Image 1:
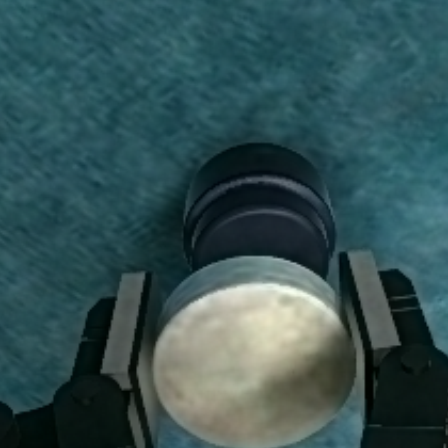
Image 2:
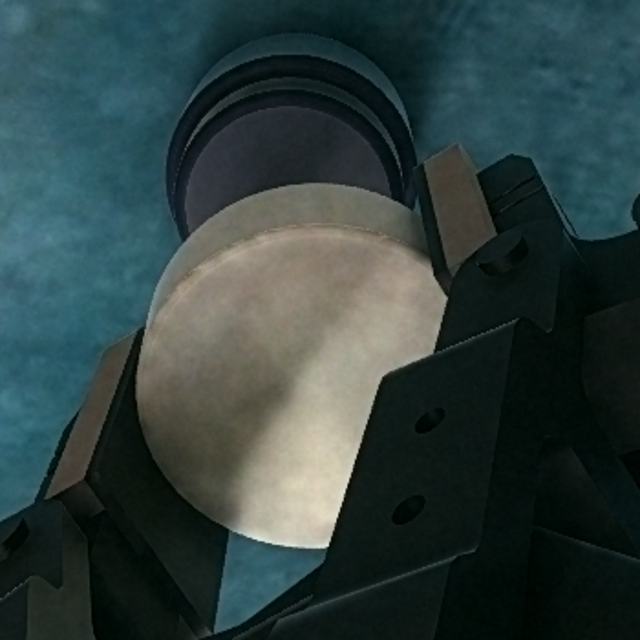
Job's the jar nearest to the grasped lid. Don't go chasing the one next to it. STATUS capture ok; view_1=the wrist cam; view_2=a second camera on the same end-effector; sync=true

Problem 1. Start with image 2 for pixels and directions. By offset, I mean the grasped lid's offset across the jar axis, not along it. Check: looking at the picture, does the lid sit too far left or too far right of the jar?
Too far right
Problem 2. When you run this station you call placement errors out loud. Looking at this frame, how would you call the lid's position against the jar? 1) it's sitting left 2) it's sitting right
2
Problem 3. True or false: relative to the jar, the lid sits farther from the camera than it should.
True
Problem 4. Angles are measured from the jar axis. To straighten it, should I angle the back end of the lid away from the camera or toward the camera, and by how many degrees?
Toward the camera, 5 degrees
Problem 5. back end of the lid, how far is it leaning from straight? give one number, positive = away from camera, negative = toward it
+5°
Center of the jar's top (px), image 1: (260, 268)
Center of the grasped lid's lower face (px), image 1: (252, 339)
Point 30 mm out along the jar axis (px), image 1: (263, 343)
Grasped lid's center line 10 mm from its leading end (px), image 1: (253, 367)
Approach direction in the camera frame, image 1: [0.04, -0.35, 0.93]
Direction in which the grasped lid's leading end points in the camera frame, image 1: [0.04, -0.27, 0.96]
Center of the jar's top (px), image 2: (288, 206)
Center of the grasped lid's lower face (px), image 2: (315, 336)
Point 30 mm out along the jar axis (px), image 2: (278, 287)
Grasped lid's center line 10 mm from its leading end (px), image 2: (316, 382)
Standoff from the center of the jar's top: 35.8 mm
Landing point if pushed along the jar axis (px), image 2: (319, 231)
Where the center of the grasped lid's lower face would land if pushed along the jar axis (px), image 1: (250, 249)
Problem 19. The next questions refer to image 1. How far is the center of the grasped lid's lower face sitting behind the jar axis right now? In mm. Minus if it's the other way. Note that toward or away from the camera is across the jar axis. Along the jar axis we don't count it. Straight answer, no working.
-5.6
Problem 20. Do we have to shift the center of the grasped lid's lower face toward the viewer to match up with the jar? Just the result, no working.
No
